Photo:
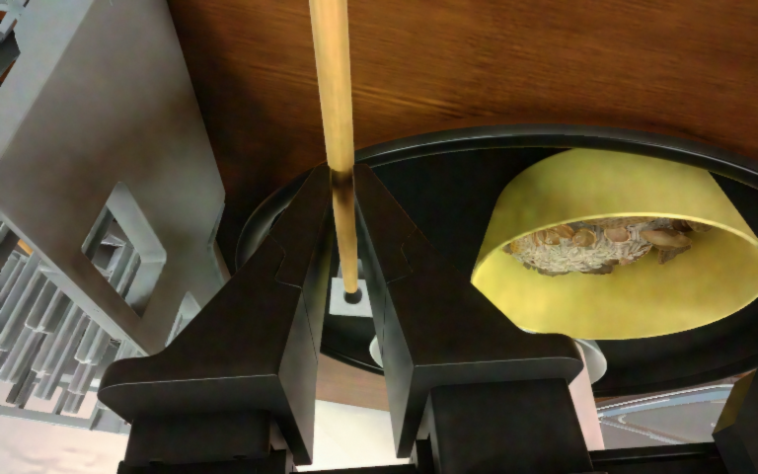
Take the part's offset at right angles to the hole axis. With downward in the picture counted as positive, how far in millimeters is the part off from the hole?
-2.5 mm
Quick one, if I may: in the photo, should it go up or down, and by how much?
Down, 2.5 mm
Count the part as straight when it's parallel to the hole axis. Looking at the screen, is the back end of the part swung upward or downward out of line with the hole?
upward
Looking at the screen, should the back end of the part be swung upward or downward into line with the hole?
downward
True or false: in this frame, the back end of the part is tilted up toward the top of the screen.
True
